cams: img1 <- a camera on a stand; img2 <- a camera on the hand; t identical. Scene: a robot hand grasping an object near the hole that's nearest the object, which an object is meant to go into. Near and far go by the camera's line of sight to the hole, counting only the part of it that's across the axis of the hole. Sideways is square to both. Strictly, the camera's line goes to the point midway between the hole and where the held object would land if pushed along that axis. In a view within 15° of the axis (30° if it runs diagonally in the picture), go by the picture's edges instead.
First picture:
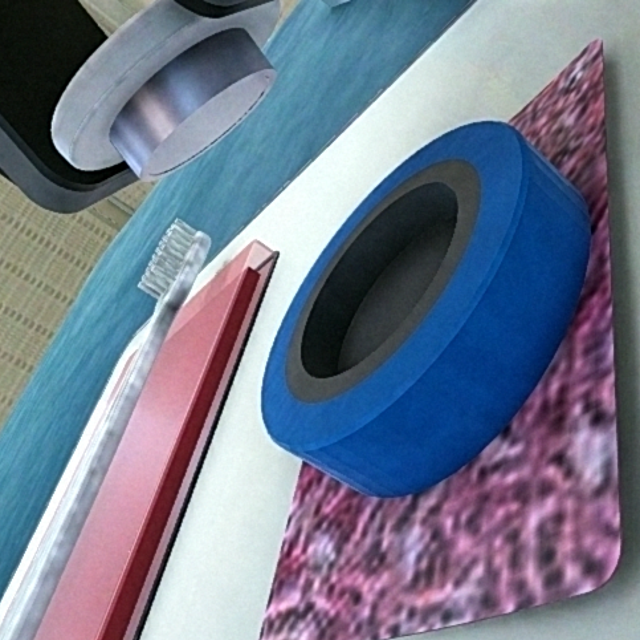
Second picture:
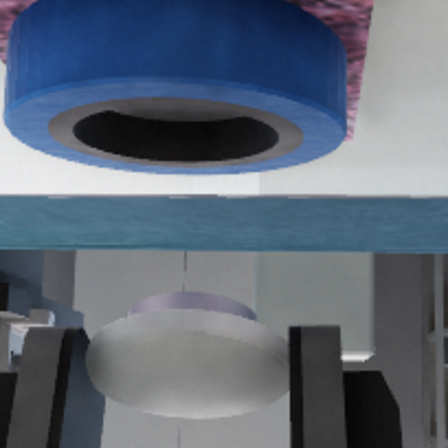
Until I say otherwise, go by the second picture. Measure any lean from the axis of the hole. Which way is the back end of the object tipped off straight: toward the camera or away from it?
The back end is tipped toward the camera.
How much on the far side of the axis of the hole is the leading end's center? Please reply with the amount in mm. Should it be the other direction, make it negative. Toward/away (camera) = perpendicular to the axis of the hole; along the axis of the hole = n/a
-0.4
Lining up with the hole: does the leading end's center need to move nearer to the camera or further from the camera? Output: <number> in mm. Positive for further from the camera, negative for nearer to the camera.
0.4
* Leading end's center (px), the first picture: [208, 127]
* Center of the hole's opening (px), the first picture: [372, 278]
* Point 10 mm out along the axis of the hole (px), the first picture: [313, 233]
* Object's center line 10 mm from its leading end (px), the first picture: [150, 50]
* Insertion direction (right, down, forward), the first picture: [0.76, 0.50, 0.42]
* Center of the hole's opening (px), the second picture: [176, 137]
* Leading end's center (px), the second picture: [192, 324]
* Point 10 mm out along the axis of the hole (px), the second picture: [174, 203]
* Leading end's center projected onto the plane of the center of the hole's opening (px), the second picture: [198, 137]
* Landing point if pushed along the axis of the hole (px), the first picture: [388, 267]
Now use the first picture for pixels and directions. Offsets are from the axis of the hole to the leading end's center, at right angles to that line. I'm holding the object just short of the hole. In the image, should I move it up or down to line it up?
down
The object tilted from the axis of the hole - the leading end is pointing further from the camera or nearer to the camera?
Nearer
